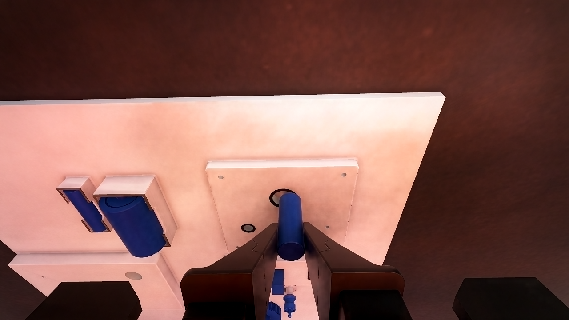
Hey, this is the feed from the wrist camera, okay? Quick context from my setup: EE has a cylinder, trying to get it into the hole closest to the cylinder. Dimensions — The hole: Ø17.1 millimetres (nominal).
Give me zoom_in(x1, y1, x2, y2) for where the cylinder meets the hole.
zoom_in(220, 140, 370, 290)
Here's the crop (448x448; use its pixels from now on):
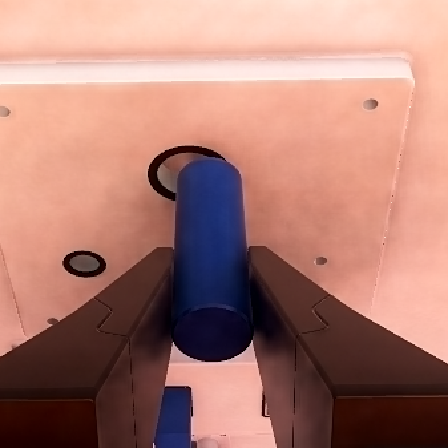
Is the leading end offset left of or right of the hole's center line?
Right
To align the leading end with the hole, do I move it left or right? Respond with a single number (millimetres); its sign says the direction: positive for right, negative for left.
-5
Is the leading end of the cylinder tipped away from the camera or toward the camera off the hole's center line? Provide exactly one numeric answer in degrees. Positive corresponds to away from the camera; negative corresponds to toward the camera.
10
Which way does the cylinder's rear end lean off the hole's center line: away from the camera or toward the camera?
Toward
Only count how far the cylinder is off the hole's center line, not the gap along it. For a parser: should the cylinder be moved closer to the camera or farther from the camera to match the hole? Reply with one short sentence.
It should be moved farther from the camera.
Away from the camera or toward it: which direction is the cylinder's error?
Toward the camera.
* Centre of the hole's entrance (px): (189, 175)
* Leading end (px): (209, 182)
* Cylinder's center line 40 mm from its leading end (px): (211, 301)
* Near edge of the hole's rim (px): (189, 152)
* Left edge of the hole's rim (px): (156, 175)
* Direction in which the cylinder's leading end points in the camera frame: [0.01, -0.49, 0.87]
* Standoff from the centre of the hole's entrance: 8 mm
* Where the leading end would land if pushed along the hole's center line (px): (209, 158)
